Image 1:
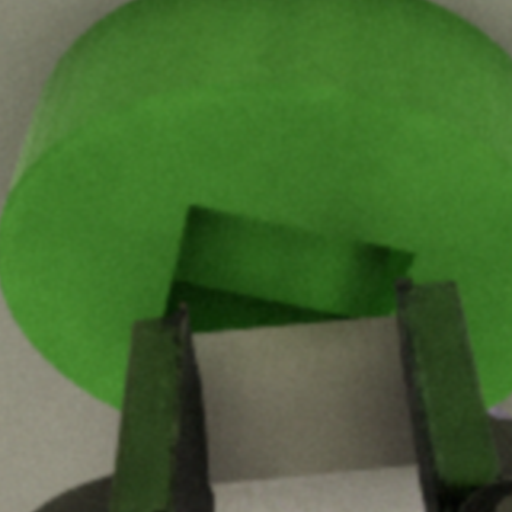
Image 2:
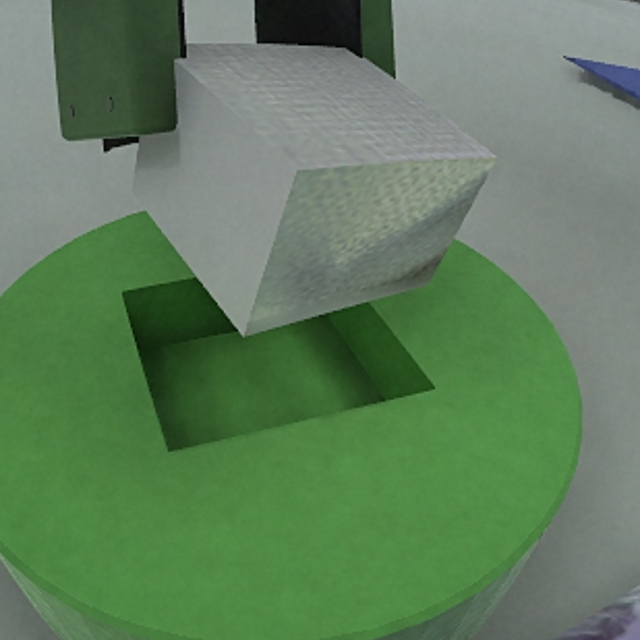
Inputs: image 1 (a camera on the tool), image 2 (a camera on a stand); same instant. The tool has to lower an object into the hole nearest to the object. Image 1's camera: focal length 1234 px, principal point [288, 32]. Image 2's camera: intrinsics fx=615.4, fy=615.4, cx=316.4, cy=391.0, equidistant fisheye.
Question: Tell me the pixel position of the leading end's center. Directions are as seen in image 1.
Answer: [301, 363]
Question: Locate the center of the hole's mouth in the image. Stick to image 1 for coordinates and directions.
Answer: [281, 298]
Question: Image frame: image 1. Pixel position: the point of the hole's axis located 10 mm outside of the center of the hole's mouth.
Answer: [276, 352]
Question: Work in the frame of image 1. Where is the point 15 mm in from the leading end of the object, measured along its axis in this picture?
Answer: [312, 467]
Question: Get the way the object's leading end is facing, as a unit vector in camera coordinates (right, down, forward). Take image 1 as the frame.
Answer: [-0.09, -0.79, 0.60]
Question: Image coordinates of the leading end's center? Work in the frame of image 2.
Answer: [281, 235]
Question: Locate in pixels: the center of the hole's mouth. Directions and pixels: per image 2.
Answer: [264, 334]
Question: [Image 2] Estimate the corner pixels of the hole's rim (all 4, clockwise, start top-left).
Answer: [122, 291], [338, 254], [435, 389], [157, 454]
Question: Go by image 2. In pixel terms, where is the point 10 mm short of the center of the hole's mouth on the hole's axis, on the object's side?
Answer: [263, 273]
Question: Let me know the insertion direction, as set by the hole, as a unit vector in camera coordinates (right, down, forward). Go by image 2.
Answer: [-0.05, 0.71, 0.70]
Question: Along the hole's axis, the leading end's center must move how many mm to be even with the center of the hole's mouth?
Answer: 13 mm
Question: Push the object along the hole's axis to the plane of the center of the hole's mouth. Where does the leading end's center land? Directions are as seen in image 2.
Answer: [279, 317]
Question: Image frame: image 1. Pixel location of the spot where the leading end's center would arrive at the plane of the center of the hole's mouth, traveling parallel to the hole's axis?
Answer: [306, 290]
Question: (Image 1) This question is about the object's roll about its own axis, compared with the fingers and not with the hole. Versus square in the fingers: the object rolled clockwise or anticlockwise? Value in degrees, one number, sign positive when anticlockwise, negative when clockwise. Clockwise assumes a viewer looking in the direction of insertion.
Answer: -3
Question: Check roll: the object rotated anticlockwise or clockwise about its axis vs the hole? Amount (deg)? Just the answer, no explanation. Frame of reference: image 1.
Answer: anticlockwise, 16 degrees
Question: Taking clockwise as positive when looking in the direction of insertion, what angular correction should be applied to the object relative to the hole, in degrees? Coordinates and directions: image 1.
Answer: 16°
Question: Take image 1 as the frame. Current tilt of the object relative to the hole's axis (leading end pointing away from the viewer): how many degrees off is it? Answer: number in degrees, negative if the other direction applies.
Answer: -13
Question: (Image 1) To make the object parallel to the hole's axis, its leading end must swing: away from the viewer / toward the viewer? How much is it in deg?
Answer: away, 13 degrees
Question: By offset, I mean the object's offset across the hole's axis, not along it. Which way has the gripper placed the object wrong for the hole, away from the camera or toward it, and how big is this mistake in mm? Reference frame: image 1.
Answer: Toward the camera, 2 mm.
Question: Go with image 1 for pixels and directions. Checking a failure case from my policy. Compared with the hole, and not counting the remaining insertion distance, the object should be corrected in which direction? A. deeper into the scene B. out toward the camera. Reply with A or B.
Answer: A
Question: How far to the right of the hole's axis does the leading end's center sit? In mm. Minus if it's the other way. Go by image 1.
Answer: 4
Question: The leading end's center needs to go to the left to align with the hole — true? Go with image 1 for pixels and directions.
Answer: yes
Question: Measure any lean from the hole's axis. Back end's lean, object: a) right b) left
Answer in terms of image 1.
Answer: a
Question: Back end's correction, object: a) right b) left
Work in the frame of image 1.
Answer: b
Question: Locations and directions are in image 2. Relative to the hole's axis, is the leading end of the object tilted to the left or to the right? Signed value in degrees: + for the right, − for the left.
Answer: -14
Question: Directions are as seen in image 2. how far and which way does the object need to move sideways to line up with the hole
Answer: 2 mm left
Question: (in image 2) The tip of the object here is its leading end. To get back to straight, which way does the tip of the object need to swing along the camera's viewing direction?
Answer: Toward the camera
